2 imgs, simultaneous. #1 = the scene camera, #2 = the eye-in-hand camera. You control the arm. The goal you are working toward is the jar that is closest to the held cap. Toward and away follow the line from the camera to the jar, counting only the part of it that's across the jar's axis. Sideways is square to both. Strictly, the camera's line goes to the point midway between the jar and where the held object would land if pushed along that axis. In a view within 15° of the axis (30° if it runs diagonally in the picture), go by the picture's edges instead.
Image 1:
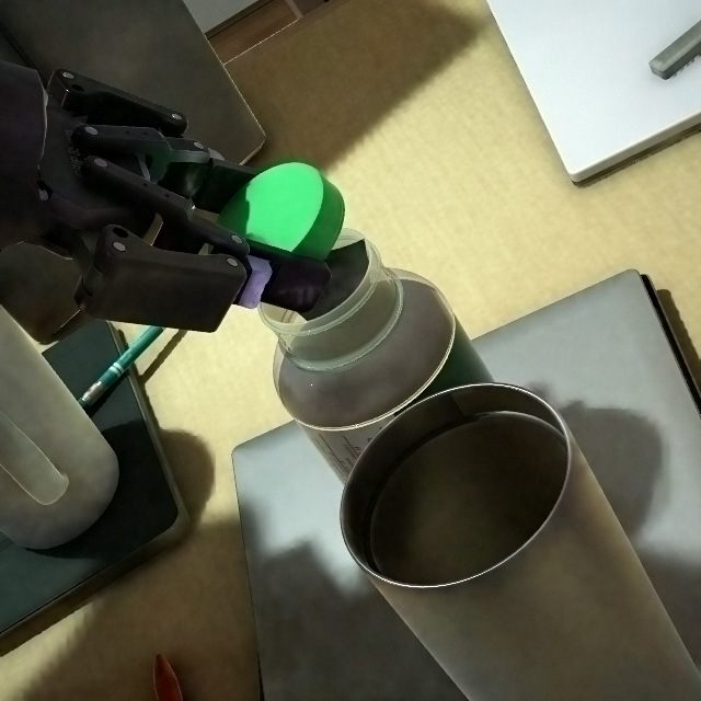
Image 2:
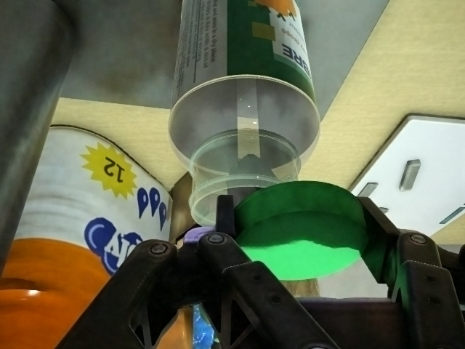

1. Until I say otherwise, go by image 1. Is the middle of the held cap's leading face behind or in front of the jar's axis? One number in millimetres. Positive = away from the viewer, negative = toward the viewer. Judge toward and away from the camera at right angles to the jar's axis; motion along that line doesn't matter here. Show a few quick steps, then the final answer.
Image 1: leading end at (284, 238), jar at (313, 275)
Image 2: leading end at (295, 223), jar at (246, 214)
Let g be the gap along the axis, d the offset away from image 1's camera, and s the offset to the right in image 1
s ≈ -1.6 mm
In image 1 it looks 18.8 mm out along the axis: 0.79 g + 0.62 d = 18.8
In image 2 it looks 21.9 mm across the axis (right is positive): 1.0 d + 0.04 s = 21.9
Solving: g = 6.6 mm, d = 22.0 mm
Answer: 22.0
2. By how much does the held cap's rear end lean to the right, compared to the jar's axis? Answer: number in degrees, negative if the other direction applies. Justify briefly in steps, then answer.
Leading end at (284, 238)
10 mm back along its center line: (269, 224)
If it were straight, that would be at (272, 222)
The difference has a component of 3.9 px to the left
At about 2.49 px/mm, that's 3.9 / 2.49 = 1.6 mm
Its rear end leans asin(1.6 / 10) = 9° that way, so its leading end points to the right
Answer: -9
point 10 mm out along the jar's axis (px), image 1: (302, 258)
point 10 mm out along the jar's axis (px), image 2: (246, 234)
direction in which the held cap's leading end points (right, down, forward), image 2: [0.00, -0.74, 0.67]
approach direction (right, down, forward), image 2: [-0.01, -0.84, 0.54]
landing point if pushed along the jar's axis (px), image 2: (293, 210)
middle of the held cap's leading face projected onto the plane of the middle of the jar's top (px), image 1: (291, 249)
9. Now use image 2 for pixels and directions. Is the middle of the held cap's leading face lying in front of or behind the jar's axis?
in front
